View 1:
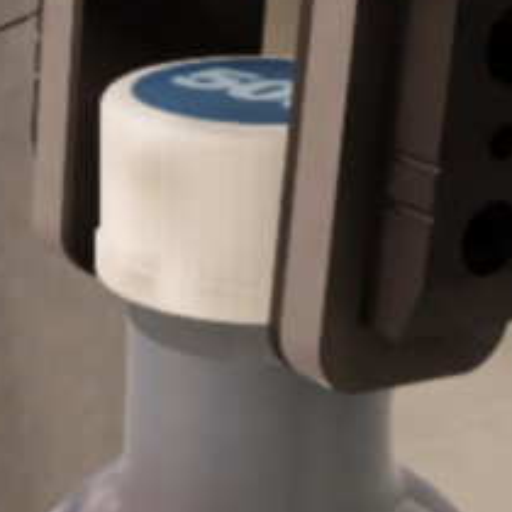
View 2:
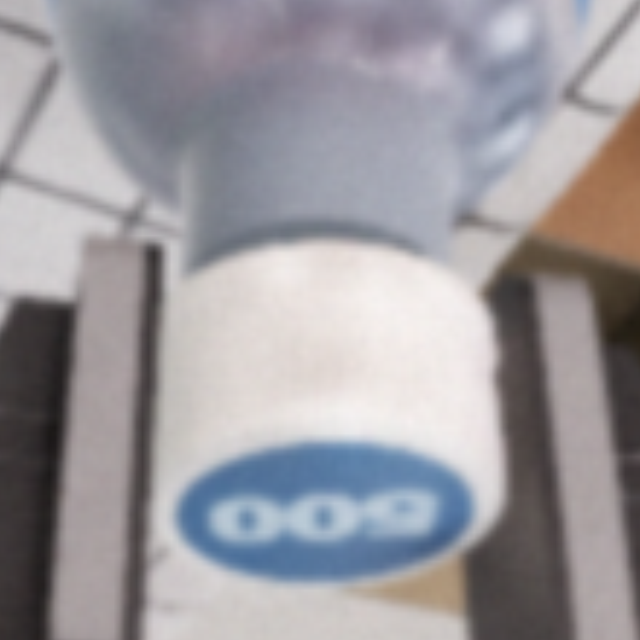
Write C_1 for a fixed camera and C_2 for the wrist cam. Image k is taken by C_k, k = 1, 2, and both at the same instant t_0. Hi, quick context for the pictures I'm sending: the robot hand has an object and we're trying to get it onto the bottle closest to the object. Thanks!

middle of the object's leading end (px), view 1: (262, 268)
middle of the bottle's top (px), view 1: (259, 305)
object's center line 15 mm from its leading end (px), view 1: (266, 112)
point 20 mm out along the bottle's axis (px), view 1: (261, 103)
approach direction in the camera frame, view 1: [0.02, 0.92, 0.39]
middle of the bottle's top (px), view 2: (316, 313)
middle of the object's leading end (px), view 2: (317, 348)
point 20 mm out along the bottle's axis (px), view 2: (316, 499)
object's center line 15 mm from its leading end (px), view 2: (324, 495)
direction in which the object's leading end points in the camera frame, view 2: [-0.03, -0.71, 0.70]
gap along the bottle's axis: 3.7 mm
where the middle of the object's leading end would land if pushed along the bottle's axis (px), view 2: (317, 316)
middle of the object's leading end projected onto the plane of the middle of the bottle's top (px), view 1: (262, 304)
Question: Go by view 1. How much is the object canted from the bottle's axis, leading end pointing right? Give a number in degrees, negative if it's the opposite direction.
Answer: -1
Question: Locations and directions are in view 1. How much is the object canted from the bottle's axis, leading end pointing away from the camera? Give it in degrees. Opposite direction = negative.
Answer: -5
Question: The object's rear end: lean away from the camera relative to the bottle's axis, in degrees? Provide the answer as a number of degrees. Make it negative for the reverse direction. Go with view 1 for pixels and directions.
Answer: +5
